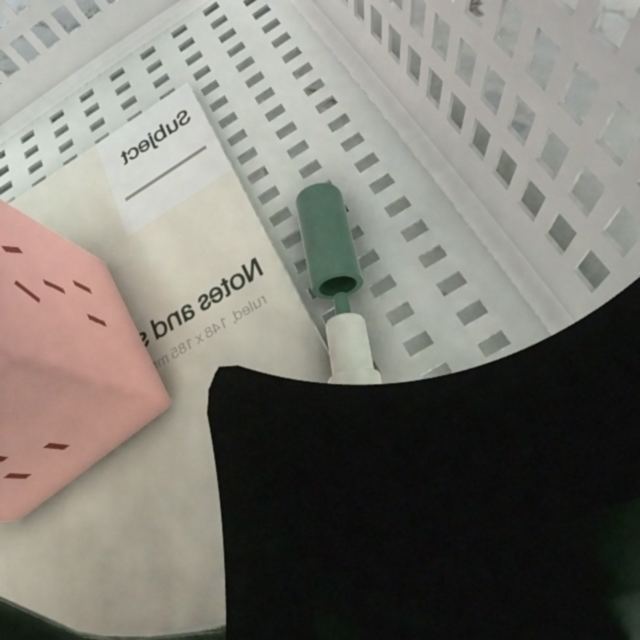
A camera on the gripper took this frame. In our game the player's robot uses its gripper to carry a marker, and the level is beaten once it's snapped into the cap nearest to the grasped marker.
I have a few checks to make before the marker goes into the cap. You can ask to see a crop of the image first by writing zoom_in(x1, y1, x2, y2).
zoom_in(250, 240, 430, 420)
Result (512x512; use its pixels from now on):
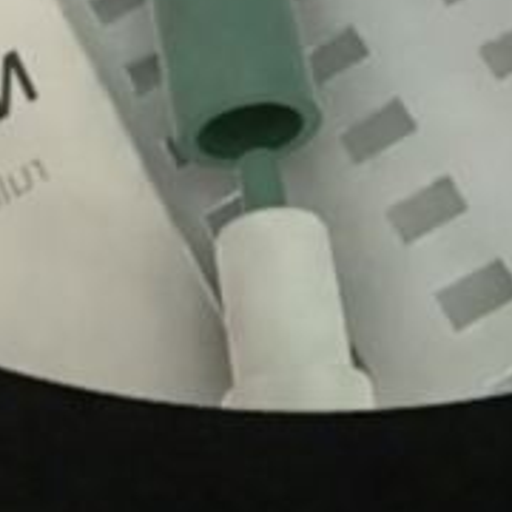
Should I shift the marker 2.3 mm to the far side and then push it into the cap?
Not yet. Swing the marker's tail end 3 degrees right and 3 degrees to the far side, pivoting on its leading end. Then make that move, and push it straight in.
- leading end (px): [256, 152]
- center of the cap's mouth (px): [249, 131]
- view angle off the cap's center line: 62 degrees
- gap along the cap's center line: 3.4 mm
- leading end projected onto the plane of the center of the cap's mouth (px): [249, 119]
